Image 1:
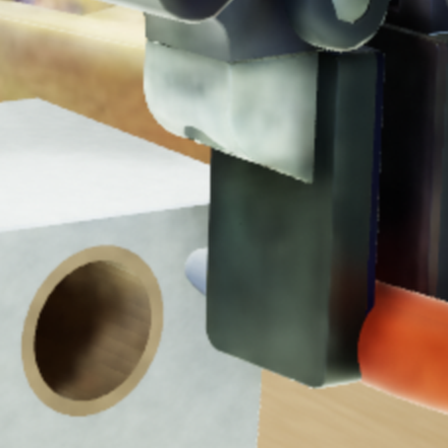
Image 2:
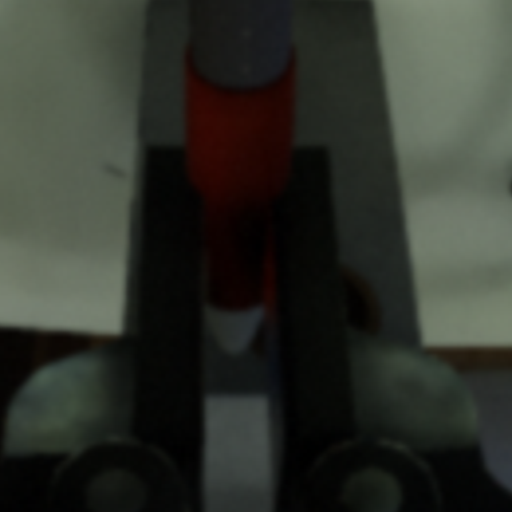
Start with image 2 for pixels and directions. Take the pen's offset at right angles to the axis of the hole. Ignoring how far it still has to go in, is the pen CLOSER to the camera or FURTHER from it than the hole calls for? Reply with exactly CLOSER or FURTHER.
CLOSER
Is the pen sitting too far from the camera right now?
No
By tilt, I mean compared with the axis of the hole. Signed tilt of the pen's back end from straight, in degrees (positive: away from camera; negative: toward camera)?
-2.3°
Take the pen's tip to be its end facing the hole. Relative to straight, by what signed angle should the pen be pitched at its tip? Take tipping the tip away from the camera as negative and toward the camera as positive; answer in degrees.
+2.3°
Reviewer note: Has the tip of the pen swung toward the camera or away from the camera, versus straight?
The tip has swung 2.3° away from the camera.
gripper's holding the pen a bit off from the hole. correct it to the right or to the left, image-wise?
to the right
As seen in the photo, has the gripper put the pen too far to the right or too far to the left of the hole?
It has put it too far to the left.
